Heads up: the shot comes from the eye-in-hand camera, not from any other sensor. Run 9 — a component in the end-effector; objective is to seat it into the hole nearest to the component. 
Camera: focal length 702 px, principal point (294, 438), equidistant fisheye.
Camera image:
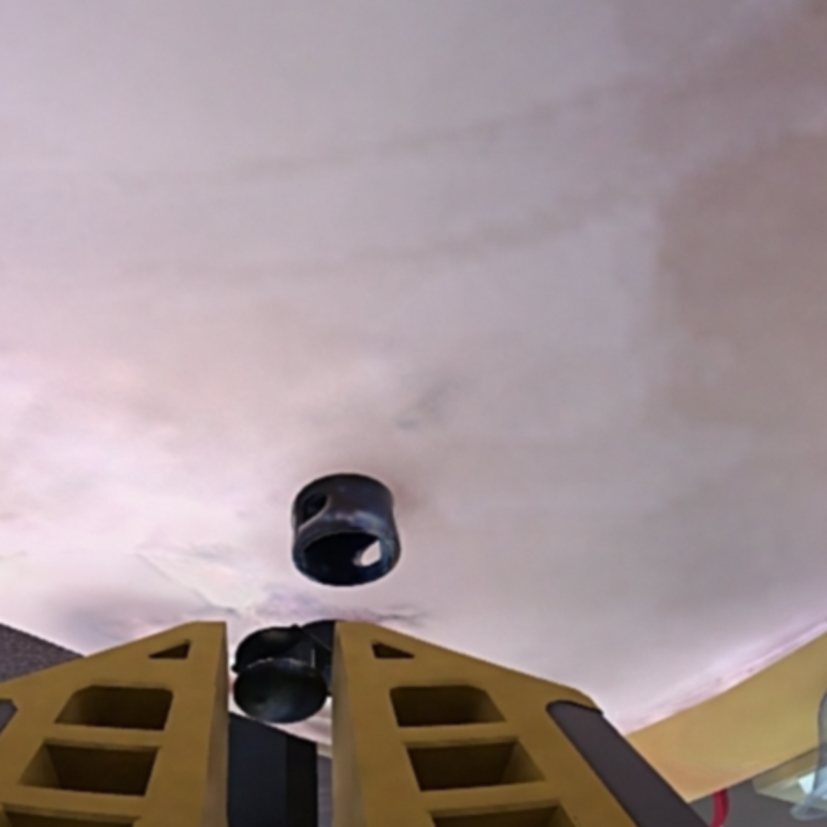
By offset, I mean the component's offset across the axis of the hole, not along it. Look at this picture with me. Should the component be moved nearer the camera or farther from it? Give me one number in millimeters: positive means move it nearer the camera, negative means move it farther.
+6.2 mm

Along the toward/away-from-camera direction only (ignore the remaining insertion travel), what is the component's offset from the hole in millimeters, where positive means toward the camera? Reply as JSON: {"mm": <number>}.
{"mm": -6.2}

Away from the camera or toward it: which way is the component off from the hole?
away

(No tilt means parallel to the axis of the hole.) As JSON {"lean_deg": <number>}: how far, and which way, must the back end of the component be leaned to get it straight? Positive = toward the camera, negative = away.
{"lean_deg": -16}

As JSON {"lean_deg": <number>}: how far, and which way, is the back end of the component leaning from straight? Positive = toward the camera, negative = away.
{"lean_deg": 16}

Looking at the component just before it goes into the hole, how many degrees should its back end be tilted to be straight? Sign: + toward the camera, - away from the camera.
-16°

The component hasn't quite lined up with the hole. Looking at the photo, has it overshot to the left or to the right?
It has overshot to the left.

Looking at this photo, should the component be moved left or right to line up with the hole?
It should be moved right.

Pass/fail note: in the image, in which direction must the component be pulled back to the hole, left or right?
Right
